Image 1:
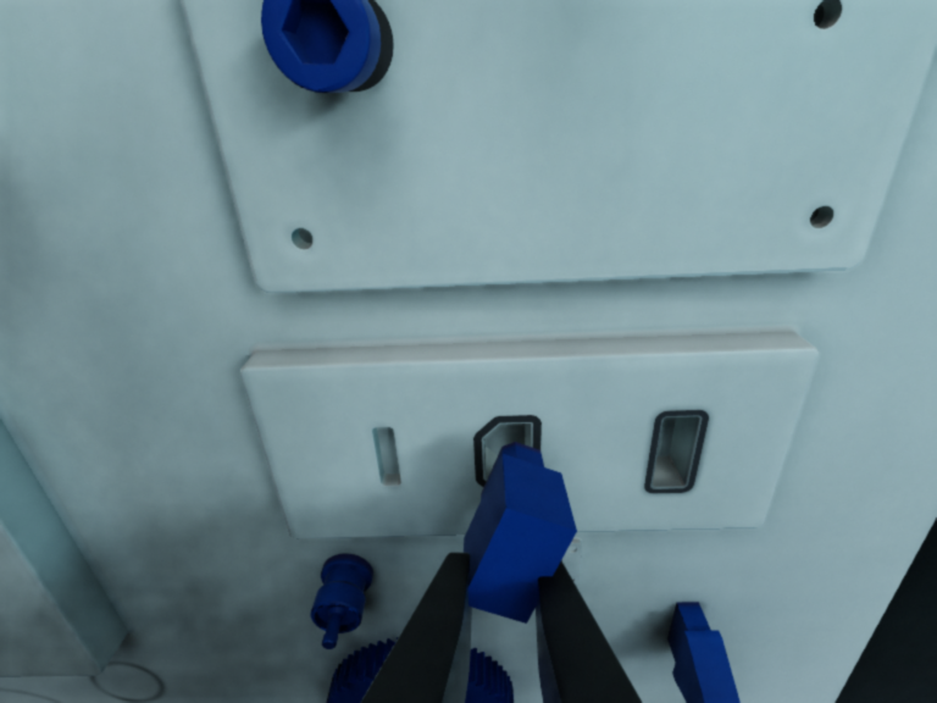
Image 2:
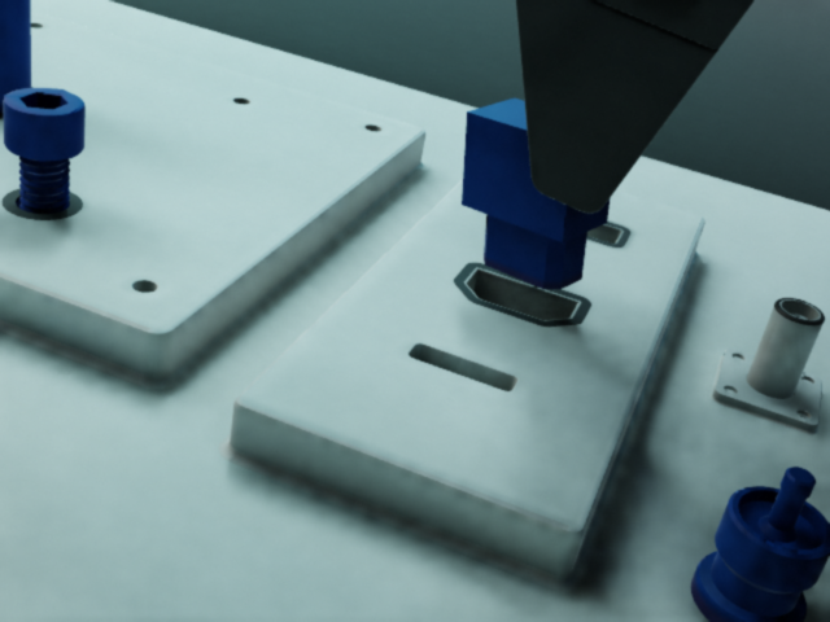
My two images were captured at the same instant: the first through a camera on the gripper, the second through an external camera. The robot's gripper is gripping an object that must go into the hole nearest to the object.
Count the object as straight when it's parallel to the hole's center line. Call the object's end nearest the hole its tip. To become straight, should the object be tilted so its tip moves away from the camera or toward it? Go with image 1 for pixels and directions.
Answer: It should be tilted so its tip moves toward the camera.
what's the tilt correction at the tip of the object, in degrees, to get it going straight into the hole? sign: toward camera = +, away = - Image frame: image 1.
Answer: +8°
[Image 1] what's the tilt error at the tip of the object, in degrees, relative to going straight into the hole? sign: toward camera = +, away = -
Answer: -8°
